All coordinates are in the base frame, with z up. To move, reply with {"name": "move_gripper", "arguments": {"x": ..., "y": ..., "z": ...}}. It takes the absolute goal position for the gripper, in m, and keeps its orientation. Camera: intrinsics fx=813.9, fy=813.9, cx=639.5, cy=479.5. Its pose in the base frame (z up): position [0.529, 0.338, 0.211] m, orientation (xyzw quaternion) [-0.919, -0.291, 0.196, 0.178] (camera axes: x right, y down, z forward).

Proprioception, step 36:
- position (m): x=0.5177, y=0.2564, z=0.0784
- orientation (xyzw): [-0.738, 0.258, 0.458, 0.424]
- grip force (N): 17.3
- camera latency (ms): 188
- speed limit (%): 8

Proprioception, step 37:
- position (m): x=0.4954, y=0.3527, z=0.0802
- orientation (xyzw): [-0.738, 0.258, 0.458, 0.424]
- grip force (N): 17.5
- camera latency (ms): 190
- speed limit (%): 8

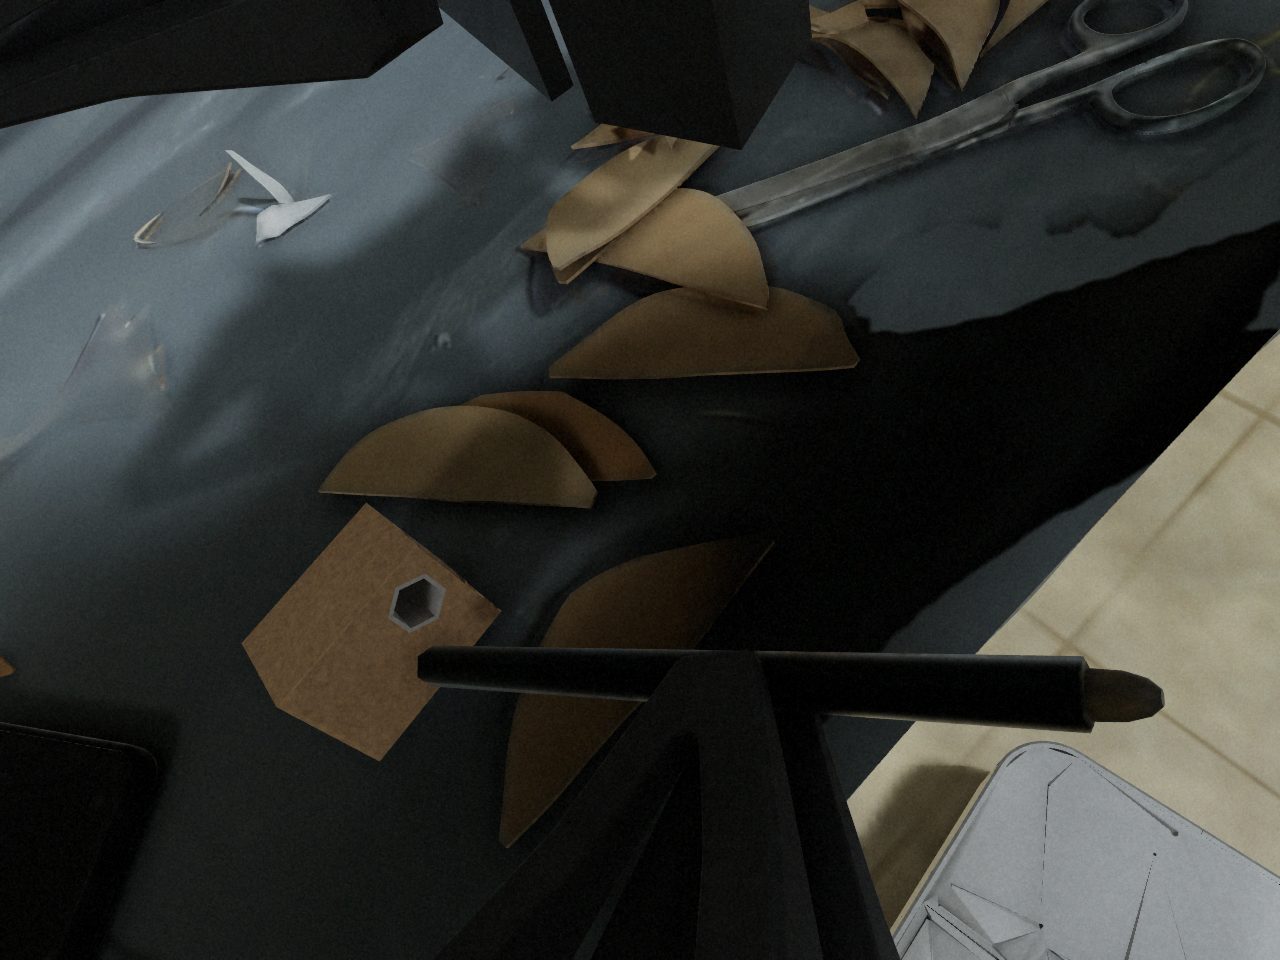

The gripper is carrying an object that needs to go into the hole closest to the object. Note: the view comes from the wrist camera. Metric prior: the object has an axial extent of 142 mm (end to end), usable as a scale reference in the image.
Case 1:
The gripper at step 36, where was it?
x=0.5177, y=0.2564, z=0.0784
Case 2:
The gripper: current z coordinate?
0.0802
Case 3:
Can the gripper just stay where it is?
{"name": "move_gripper", "arguments": {"x": 0.4954, "y": 0.3527, "z": 0.0802}}
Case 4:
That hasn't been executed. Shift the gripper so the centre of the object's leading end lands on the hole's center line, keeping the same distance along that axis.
{"name": "move_gripper", "arguments": {"x": 0.4932, "y": 0.3613, "z": 0.0856}}
